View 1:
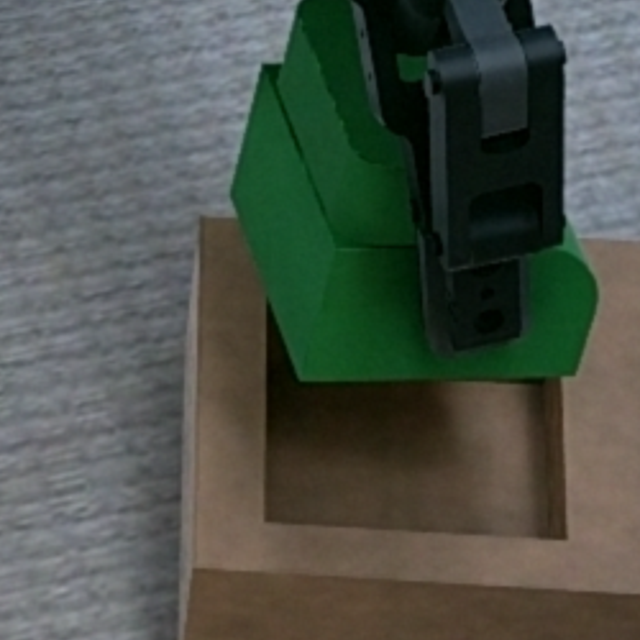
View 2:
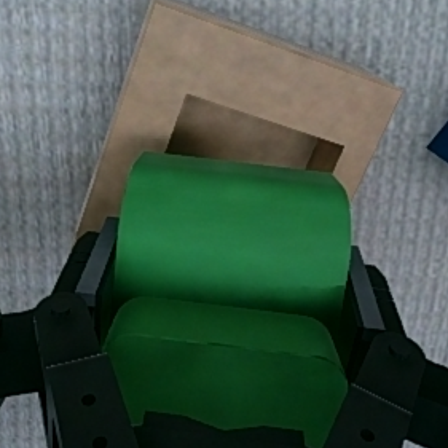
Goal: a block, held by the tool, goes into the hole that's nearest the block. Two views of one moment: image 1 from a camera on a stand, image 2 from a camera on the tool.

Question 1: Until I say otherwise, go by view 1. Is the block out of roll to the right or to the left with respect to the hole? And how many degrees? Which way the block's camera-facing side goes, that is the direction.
Right, 13°
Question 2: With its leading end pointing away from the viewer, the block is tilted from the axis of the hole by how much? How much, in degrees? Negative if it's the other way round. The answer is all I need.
-11
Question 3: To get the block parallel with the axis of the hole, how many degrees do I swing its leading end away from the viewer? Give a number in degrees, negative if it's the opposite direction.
+11
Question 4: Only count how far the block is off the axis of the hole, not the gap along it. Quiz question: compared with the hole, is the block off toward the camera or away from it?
Away from it
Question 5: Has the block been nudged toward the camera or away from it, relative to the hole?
Away from it
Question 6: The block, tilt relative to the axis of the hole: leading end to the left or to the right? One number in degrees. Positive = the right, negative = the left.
-5
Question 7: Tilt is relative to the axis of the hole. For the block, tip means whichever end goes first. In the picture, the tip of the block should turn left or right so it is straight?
right
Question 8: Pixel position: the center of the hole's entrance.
(414, 413)
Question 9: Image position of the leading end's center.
(400, 283)
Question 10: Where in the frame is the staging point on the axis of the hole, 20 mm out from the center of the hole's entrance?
(424, 356)
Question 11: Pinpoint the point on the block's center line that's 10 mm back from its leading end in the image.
(410, 248)
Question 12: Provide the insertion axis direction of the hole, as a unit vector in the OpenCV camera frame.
[-0.02, 0.62, 0.79]
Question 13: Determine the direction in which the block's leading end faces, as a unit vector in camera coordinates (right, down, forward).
[-0.14, 0.73, 0.66]
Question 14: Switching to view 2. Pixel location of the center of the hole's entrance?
(237, 196)
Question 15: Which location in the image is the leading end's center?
(226, 252)
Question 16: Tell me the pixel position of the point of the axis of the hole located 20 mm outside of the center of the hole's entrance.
(245, 218)
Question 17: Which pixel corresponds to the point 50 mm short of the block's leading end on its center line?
(226, 324)
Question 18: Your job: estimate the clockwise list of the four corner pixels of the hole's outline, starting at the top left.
(186, 93), (344, 146), (281, 286), (131, 244)
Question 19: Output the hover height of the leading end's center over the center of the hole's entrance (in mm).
36.0 mm
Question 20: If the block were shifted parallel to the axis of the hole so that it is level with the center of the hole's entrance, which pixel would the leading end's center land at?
(214, 206)
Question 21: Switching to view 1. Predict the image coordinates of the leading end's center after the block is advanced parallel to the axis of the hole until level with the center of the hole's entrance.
(383, 387)
